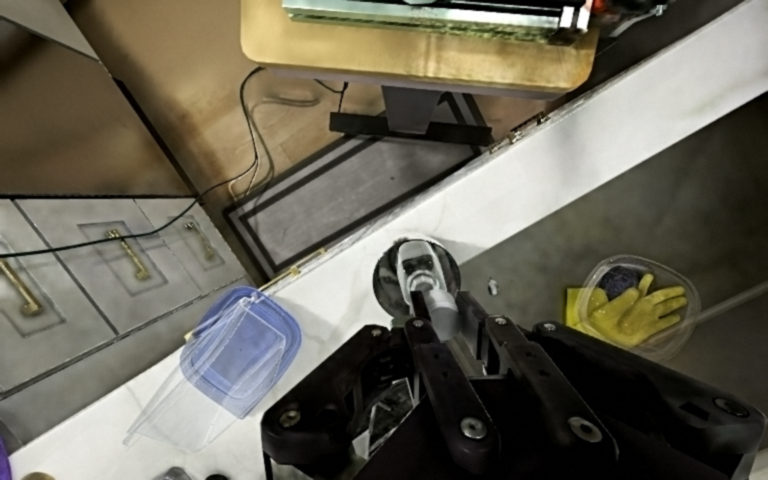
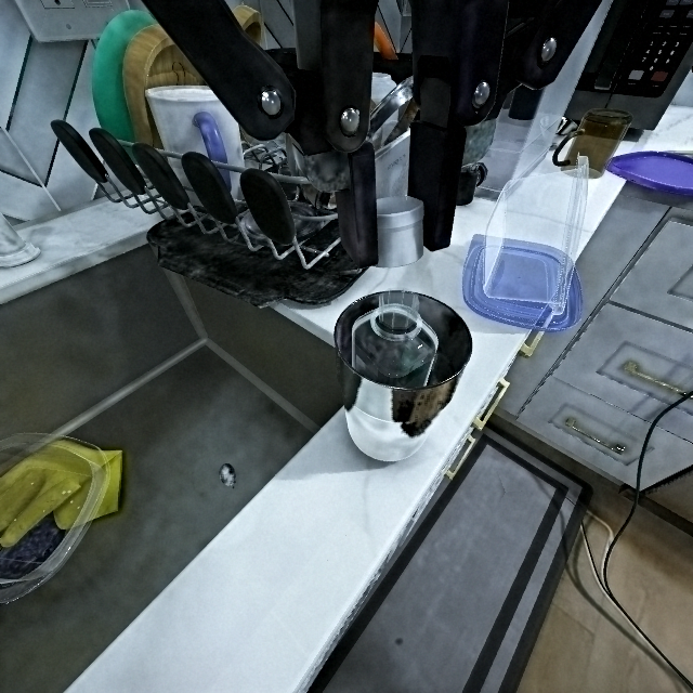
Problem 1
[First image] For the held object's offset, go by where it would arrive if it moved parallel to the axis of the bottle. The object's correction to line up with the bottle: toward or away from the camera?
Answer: Toward
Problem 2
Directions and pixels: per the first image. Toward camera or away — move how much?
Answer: 2 mm toward the camera.
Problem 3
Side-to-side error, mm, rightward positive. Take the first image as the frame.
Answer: 5 mm
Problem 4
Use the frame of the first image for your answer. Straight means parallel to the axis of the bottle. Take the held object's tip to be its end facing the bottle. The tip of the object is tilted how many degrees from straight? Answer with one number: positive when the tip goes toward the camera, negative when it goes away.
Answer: +13°
